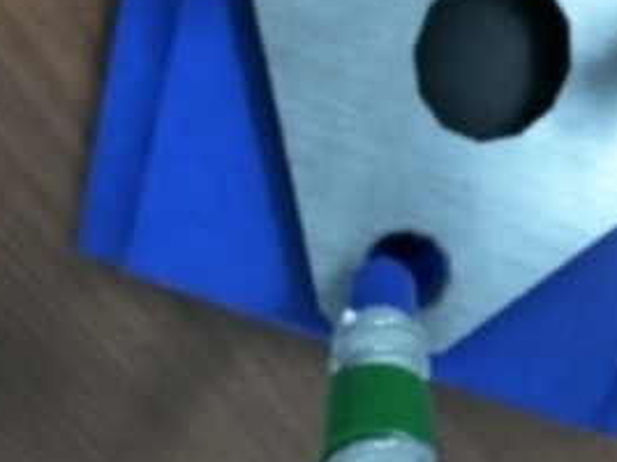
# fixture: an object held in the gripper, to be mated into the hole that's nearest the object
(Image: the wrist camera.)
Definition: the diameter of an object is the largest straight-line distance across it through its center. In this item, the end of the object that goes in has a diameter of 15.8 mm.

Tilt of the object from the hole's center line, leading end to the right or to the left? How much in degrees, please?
right, 2°
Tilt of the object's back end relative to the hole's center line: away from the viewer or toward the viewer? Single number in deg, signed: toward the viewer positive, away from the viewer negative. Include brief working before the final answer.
Leading end at (381, 279)
50 mm back along its center line: (377, 445)
If it were straight, that would be at (380, 366)
The difference has a component of 86.1 px away from the viewer
At about 5.21 px/mm, that's 86.1 / 5.21 = 16.5 mm
Its back end leans asin(16.5 / 50) = 19° that way, so its leading end points toward the viewer
So: -19
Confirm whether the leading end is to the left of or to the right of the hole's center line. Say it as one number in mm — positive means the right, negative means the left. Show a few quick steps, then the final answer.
Leading end at (381, 279), hole at (405, 274)
Gap along the axis ≈ 5.7 mm
Pushed straight in, it lands at (382, 273)
Its miss has a component of 23.0 px to the left
Scale that way ≈ 3.98 px/mm
Offset = 23.0 / 3.98 = 5.8 mm
So: -5.8
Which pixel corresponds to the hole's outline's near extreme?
(402, 229)
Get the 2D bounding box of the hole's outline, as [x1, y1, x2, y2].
[361, 230, 449, 315]
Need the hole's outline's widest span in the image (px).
89 px
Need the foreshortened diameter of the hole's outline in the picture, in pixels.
85 px
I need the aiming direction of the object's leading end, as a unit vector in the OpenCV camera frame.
[0.03, -0.66, 0.75]
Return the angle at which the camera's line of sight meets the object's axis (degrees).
36°
